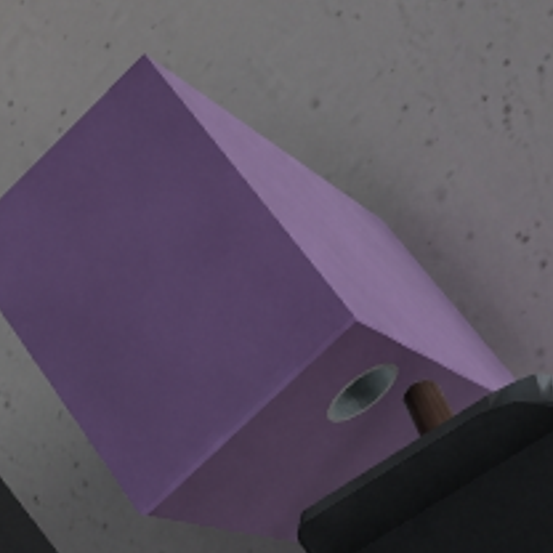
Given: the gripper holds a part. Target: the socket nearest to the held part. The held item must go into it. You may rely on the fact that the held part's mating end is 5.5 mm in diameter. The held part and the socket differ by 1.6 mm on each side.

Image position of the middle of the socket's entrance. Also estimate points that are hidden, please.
(362, 392)
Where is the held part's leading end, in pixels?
(418, 388)
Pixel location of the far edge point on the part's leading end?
(423, 396)
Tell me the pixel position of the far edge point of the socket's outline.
(371, 403)
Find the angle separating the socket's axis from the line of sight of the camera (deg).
68°
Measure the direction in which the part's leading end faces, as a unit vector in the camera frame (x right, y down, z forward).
[-0.39, -0.78, 0.49]
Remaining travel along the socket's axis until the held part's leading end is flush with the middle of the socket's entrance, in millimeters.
2 mm
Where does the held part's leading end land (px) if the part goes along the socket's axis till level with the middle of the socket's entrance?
(408, 376)
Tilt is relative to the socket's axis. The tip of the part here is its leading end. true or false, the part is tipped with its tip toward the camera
false
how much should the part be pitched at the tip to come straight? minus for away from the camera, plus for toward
+9°
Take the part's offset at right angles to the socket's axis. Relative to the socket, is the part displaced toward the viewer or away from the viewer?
Away from the viewer
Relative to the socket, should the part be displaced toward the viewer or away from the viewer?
Toward the viewer
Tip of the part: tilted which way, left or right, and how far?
10° to the right
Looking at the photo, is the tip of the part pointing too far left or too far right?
It's pointing too far right.
